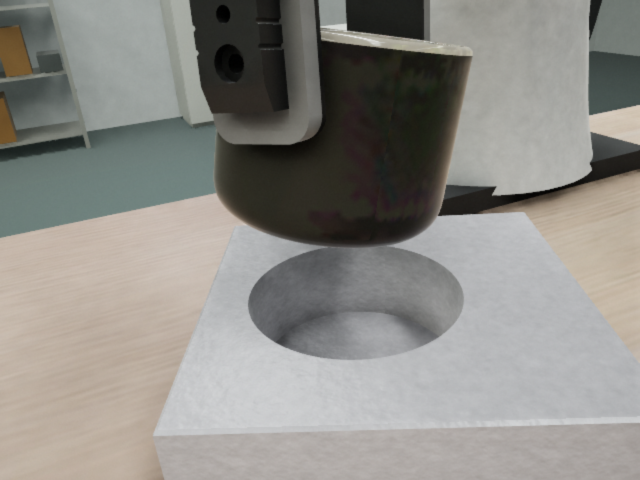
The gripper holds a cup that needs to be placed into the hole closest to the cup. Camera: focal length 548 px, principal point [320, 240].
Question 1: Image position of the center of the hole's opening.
[354, 292]
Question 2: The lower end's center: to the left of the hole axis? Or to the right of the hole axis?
left
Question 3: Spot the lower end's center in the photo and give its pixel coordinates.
[324, 213]
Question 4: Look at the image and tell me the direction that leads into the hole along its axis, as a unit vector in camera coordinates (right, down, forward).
[0.07, 0.89, 0.44]
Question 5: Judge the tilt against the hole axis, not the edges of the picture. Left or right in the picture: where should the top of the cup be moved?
Left
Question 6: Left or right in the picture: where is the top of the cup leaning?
Right
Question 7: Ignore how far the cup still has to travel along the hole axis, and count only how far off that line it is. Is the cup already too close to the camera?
Yes
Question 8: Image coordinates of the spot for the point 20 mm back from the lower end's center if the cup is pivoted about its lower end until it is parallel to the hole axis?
[319, 138]
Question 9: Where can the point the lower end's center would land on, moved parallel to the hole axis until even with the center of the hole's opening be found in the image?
[330, 297]
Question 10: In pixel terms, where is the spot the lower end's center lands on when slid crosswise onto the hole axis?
[350, 208]
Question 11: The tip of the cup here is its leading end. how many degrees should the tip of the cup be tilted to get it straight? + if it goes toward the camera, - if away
-4°
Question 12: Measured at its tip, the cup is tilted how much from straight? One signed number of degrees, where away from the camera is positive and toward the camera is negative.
-4°
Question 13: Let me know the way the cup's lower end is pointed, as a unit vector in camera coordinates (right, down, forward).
[-0.12, 0.92, 0.38]
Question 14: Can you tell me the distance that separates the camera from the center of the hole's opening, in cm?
15.7 cm
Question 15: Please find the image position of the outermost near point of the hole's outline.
[360, 360]
